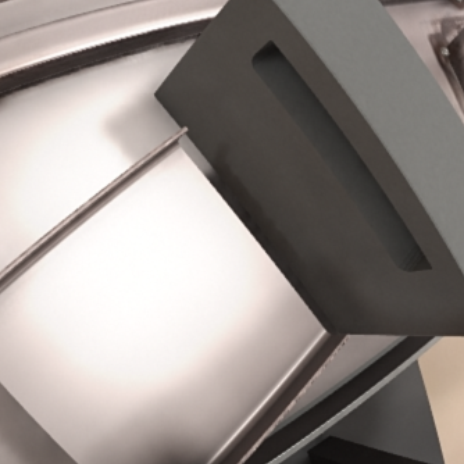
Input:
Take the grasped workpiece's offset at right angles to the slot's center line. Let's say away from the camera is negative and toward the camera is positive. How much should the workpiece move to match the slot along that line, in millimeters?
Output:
+16.0 mm

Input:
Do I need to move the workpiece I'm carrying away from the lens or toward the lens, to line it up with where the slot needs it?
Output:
I need to move it toward the lens.

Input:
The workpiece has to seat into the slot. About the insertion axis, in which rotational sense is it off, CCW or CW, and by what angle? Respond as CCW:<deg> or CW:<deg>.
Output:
CCW:2

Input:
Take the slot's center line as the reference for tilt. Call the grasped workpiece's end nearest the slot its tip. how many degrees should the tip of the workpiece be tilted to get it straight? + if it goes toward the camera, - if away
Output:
+3°

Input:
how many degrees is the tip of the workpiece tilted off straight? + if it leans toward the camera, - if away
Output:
-3°
